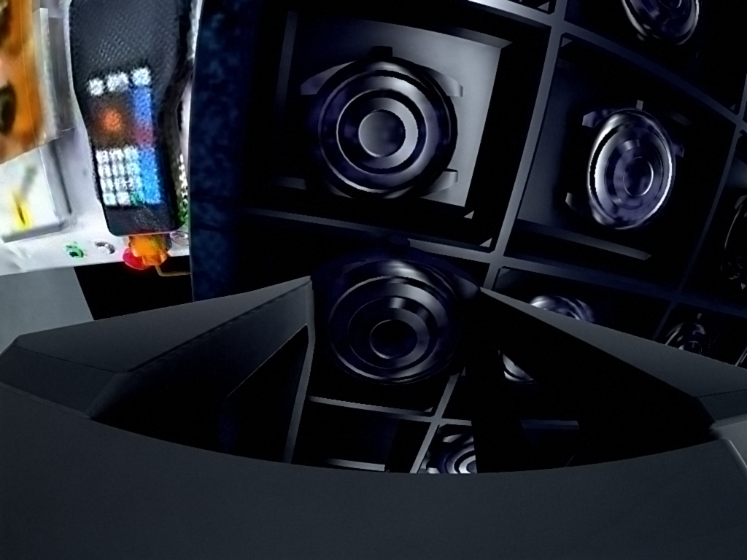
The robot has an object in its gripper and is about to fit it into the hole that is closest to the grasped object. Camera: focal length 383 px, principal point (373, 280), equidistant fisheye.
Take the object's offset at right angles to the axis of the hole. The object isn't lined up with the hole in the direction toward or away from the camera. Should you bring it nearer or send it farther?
Farther

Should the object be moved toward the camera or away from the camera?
away from the camera

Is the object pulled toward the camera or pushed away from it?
pulled

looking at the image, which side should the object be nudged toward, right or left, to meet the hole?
left
